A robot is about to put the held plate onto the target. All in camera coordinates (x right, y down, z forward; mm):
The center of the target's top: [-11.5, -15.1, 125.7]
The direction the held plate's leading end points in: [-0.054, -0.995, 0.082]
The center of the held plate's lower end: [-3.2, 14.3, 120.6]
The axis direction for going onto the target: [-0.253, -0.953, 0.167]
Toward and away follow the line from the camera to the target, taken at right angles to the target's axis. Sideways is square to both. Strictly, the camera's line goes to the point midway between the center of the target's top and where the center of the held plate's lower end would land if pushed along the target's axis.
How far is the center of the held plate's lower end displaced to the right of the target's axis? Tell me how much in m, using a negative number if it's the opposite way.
0.0005
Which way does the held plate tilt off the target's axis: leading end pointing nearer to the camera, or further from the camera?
Nearer
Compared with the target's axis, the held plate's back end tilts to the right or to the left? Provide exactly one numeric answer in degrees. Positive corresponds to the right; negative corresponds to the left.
-11
